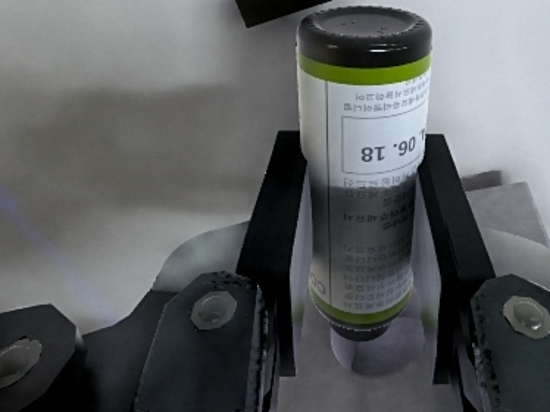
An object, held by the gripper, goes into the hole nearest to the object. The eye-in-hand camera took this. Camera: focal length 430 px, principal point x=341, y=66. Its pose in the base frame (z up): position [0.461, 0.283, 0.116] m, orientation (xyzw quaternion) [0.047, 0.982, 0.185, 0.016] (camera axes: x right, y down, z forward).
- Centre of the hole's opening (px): x=379, y=321
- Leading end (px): x=359, y=308
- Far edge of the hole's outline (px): x=361, y=284
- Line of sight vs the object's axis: 38.6°
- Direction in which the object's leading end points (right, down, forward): [0.00, 0.93, 0.38]
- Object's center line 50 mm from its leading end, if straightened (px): x=278, y=131
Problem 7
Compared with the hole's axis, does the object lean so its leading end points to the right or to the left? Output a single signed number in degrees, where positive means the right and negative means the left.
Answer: -17.7
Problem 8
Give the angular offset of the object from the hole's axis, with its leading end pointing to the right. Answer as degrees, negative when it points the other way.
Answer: -17.7
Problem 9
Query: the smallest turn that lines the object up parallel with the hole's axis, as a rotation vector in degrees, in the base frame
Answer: [1, 0, 19]
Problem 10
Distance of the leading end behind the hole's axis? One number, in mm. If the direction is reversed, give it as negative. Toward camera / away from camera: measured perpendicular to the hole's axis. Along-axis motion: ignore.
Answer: 1.2
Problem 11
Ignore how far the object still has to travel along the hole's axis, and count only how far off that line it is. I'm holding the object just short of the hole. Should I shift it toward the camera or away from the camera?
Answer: I should shift it toward the camera.
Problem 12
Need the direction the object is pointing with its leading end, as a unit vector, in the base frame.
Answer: [0.09, 1.00, -0.01]
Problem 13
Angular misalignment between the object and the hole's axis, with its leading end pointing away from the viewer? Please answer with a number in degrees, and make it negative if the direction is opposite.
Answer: 7.0
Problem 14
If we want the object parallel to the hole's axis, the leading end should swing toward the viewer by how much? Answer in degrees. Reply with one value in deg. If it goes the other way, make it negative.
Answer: 7.0
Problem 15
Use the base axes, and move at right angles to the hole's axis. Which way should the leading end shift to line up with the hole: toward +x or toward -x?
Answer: -x
